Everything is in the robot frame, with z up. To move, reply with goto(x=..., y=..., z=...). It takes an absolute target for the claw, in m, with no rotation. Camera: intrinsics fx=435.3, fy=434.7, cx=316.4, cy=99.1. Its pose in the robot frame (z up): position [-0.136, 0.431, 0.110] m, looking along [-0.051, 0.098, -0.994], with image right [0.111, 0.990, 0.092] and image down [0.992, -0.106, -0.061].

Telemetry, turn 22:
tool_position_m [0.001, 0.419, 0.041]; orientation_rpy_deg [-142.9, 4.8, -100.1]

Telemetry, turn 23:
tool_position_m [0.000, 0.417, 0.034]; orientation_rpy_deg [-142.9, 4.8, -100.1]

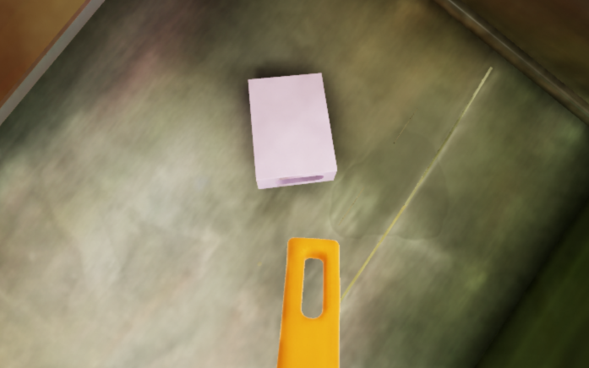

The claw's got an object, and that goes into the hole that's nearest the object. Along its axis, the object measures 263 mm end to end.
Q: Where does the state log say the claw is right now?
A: [0.000, 0.417, 0.034]
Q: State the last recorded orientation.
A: [-142.9, 4.8, -100.1]
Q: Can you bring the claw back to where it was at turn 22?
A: goto(x=0.001, y=0.419, z=0.041)
